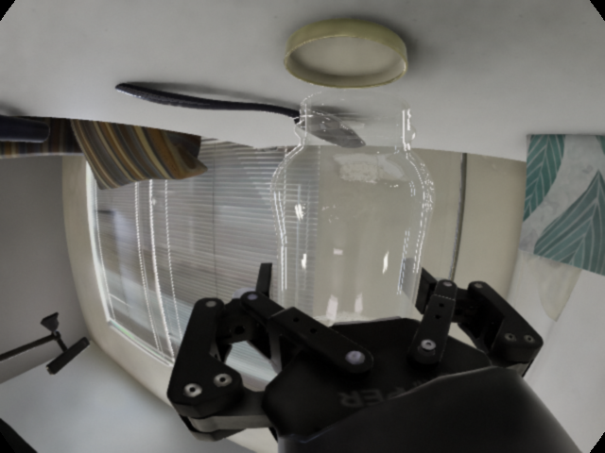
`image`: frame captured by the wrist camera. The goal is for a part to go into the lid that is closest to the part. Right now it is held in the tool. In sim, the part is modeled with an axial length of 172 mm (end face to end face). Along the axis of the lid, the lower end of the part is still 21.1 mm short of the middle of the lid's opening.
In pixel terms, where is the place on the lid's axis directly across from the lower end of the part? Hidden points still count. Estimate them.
(346, 102)
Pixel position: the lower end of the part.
(355, 105)
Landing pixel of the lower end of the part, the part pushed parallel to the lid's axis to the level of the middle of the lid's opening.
(355, 71)
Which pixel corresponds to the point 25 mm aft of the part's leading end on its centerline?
(355, 150)
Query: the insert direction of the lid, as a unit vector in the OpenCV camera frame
[0.03, -0.98, -0.18]
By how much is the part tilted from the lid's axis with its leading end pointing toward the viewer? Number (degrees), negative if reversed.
1
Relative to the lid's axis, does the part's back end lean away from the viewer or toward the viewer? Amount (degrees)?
1° away
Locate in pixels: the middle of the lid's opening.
(346, 67)
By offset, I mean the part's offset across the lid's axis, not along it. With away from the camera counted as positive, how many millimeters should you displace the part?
-5.1 mm
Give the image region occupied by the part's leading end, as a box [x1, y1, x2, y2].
[300, 87, 409, 118]
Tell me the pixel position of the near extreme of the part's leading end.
(356, 87)
